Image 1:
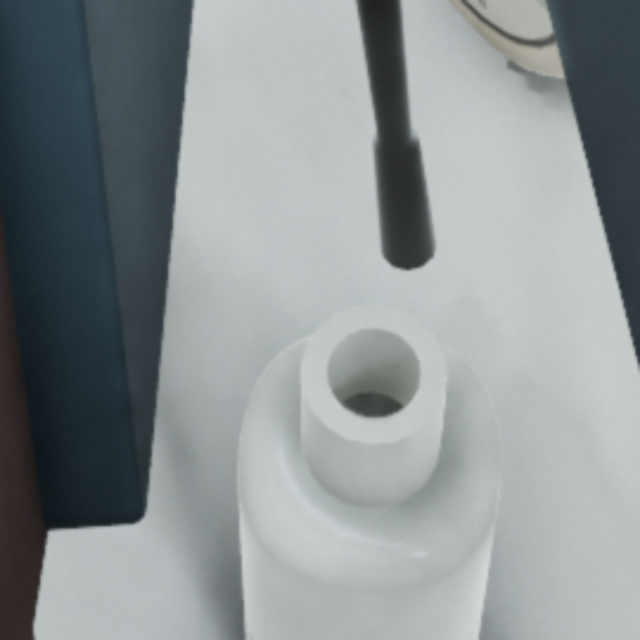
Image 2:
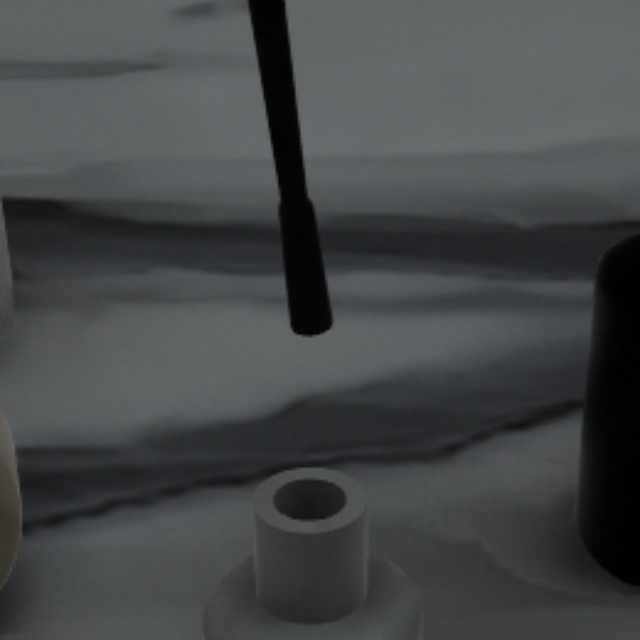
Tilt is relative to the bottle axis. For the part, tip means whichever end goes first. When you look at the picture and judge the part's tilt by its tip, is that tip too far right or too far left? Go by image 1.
The tip is too far right.
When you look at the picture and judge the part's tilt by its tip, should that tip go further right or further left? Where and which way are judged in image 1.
The tip should go further left.
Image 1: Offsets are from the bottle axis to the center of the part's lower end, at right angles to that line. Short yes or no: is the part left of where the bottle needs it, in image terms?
No
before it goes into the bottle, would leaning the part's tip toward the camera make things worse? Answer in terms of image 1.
yes
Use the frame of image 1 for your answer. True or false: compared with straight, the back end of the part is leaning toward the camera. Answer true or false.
false
